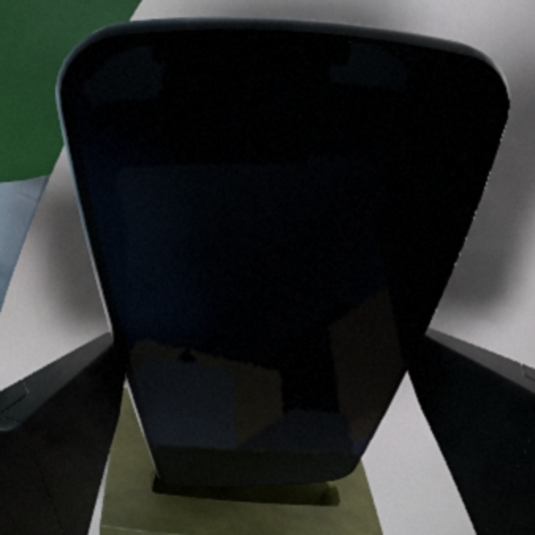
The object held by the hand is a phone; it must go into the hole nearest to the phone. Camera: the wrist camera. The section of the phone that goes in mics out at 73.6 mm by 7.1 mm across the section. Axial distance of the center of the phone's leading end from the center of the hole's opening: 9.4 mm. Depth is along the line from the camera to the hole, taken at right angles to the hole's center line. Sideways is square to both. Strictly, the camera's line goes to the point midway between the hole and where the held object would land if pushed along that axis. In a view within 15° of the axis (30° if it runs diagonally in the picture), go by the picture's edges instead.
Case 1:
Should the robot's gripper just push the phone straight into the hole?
Not yet. Tilt the phone's back end 8° right and 16° away from the camera, pivoting on its leading end. Then guide it straight in.
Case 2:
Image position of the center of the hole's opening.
(249, 488)
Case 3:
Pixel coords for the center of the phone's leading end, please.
(256, 479)
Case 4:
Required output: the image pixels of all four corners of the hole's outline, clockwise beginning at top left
(151, 464), (335, 481), (341, 506), (149, 492)
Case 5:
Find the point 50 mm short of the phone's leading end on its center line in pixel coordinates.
(265, 412)
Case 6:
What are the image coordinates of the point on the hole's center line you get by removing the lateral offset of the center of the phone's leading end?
(256, 476)
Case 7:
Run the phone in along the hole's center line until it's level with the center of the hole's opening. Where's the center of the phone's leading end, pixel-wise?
(250, 492)
